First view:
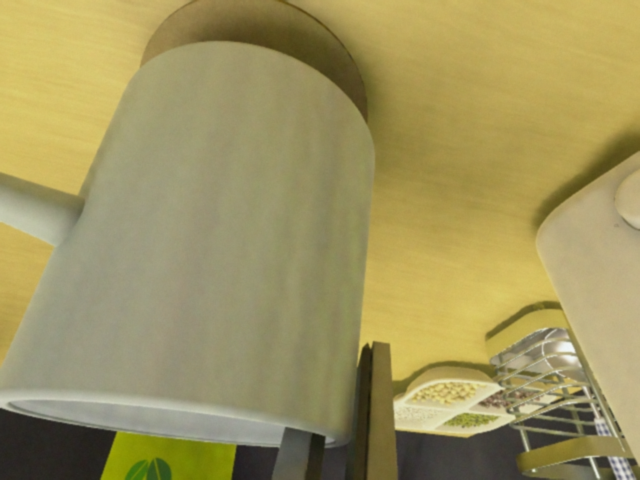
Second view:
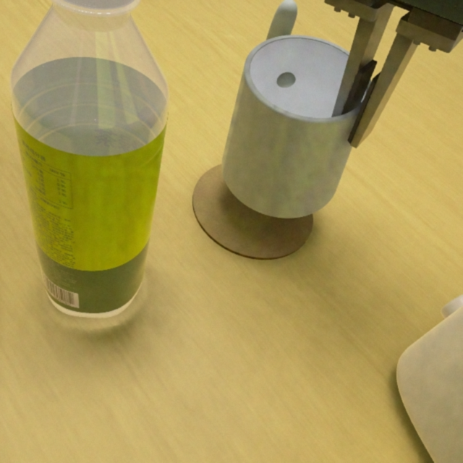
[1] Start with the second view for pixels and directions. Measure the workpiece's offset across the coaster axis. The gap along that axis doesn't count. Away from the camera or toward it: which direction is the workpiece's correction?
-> Toward the camera.
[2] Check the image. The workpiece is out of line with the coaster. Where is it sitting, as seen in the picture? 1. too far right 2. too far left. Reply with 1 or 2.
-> 1
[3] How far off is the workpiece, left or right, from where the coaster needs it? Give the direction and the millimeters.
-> 7.5 mm right
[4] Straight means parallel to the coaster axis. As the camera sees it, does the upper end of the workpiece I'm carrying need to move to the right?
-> Yes
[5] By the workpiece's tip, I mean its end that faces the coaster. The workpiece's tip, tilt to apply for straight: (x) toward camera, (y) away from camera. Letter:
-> x
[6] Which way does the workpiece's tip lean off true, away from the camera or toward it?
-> Away
